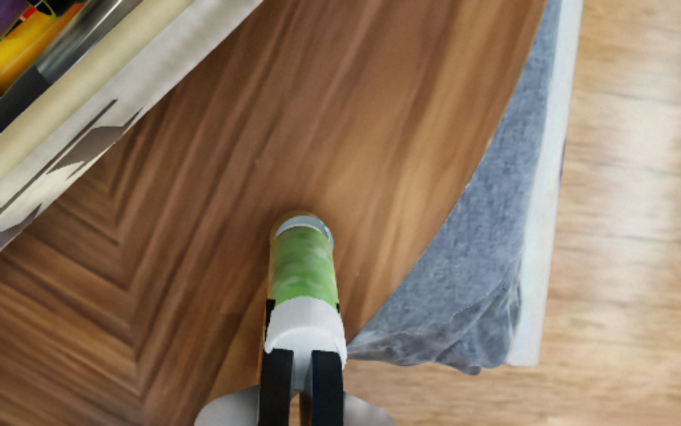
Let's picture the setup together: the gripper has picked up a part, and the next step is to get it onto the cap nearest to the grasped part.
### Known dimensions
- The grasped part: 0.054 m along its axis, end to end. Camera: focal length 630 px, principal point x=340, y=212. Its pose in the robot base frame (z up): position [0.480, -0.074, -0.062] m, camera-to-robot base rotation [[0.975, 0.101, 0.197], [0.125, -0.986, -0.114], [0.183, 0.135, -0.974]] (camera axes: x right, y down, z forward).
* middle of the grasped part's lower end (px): x=300, y=246
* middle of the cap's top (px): x=301, y=242
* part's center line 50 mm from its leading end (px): x=302, y=349
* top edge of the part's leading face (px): x=300, y=222
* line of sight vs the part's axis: 28 degrees
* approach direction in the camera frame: [-0.18, -0.14, 0.97]
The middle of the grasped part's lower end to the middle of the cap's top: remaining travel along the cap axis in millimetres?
Can't tell exactly from nearly end-on: roughly 0 to 14 mm. A look from the side would help.
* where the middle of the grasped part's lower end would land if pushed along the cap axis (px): x=299, y=244
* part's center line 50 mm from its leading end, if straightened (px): x=328, y=288
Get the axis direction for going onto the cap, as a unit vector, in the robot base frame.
[0.00, 0.00, -1.00]
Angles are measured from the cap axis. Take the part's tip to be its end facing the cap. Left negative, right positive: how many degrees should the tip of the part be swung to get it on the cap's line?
-6°
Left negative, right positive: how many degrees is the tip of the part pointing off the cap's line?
6°
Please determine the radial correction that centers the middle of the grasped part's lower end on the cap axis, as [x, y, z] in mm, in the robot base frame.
[0.5, 0.6, 0.0]
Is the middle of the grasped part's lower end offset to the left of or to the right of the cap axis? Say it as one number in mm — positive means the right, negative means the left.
-0.6
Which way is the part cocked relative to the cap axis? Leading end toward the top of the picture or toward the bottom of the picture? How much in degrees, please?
up, 17 degrees
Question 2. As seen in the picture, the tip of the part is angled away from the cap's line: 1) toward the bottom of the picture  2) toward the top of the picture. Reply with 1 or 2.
2
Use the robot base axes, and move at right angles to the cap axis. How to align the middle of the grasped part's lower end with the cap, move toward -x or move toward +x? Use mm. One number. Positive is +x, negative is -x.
0.5
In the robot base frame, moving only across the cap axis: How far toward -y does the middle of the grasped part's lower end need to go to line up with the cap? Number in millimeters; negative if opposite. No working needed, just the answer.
-0.6
